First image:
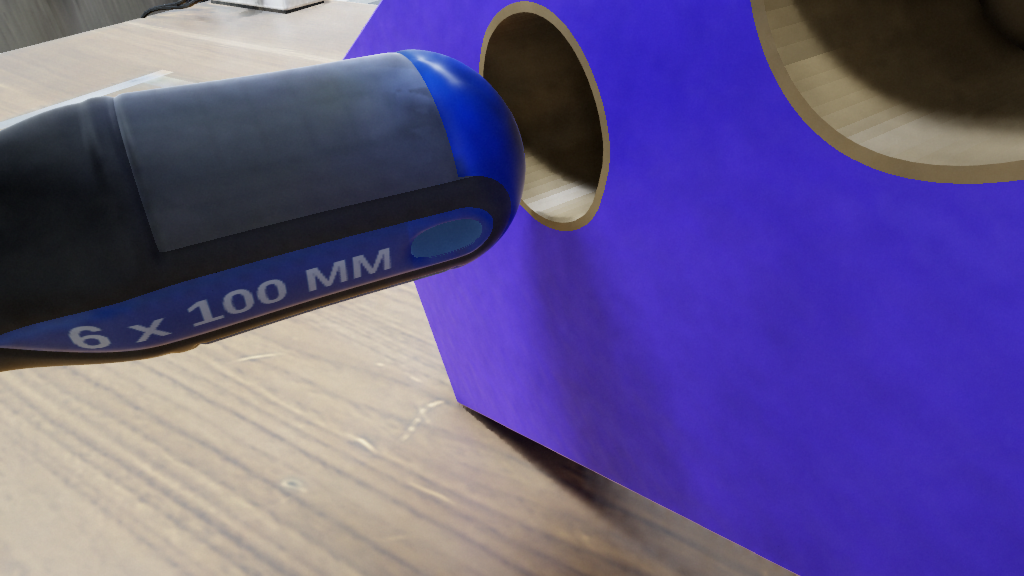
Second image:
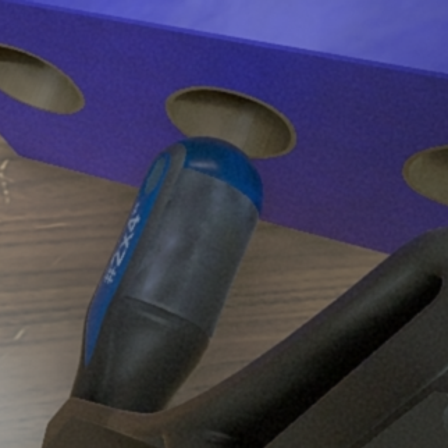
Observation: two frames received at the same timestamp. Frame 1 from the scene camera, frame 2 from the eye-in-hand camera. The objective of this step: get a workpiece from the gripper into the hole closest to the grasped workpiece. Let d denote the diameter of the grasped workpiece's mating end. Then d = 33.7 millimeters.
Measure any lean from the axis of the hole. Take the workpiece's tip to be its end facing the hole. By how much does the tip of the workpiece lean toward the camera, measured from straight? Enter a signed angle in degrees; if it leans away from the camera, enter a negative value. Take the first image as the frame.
2°

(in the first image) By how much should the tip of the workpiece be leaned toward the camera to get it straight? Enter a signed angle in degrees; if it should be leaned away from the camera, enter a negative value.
-2°

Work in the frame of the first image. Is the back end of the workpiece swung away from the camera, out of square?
Yes

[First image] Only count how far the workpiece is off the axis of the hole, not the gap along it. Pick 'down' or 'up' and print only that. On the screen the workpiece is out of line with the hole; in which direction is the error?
down

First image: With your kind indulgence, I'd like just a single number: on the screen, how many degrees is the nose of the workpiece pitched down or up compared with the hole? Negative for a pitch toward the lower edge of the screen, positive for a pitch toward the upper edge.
-4°
